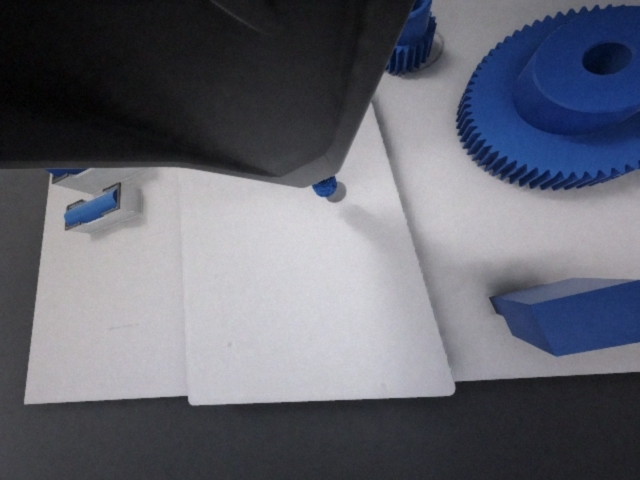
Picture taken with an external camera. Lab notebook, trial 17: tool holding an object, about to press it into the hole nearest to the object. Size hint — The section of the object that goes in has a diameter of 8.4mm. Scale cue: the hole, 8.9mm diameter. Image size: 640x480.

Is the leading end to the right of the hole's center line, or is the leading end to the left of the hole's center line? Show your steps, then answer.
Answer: Leading end at (325, 186), hole at (335, 191)
Gap along the axis ≈ 11.8 mm
Pushed straight in, it lands at (333, 198)
Its miss has a component of 2.3 px left
Scale that way ≈ 2.41 px/mm
Offset = 2.3 / 2.41 = 1.0 mm
Answer: left
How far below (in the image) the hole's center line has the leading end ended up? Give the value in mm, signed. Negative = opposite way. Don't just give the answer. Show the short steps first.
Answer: Leading end at (325, 186), hole at (335, 191)
Gap along the axis ≈ 11.8 mm
Pushed straight in, it lands at (333, 198)
Its miss has a component of 6.0 px toward the bottom of the picture
Scale that way ≈ 2.34 px/mm
Offset = 6.0 / 2.34 = 2.6 mm
Answer: +2.6
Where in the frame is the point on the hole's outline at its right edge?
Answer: (346, 190)
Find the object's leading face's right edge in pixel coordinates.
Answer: (337, 185)
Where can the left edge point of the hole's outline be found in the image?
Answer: (324, 193)
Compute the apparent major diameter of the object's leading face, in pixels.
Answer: 24
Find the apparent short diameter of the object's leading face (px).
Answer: 22
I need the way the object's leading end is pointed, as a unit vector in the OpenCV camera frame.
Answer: [0.18, 0.16, 0.97]
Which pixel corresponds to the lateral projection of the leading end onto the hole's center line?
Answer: (327, 179)
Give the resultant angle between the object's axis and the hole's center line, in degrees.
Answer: 7
